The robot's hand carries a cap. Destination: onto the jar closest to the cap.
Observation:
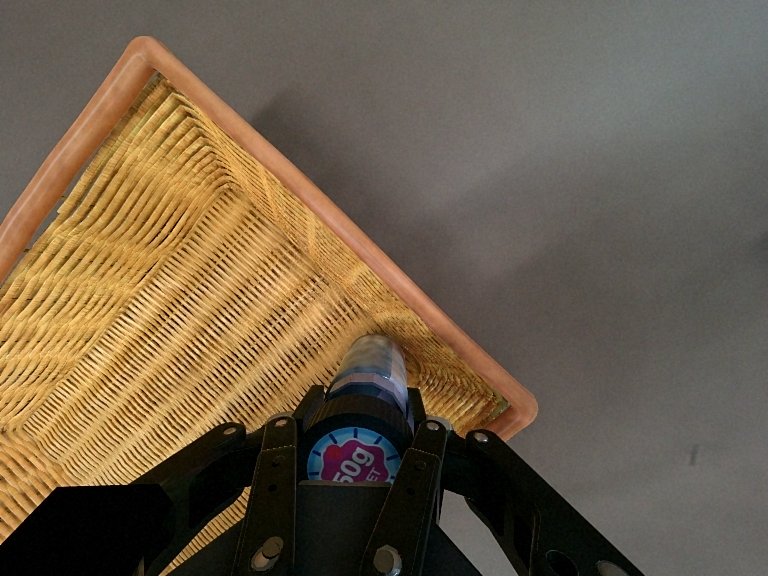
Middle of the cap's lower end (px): [358, 445]
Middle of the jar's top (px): [362, 423]
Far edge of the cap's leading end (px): [348, 492]
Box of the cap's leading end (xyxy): [303, 393, 413, 493]
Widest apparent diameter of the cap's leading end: 112 px
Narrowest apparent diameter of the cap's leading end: 100 px
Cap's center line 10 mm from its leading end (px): [355, 463]
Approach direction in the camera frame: [0.06, -0.12, 0.99]
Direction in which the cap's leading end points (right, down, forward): [0.02, -0.14, 0.99]
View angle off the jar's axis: 36°
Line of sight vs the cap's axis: 41°
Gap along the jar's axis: 12.2 mm
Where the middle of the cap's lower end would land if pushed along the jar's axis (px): [362, 427]

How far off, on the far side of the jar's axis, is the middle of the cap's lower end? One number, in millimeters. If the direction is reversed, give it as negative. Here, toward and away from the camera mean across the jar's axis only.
2.5

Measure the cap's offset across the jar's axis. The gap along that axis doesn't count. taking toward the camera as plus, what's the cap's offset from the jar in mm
-2.5 mm

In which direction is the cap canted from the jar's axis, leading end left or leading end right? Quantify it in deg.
2° left
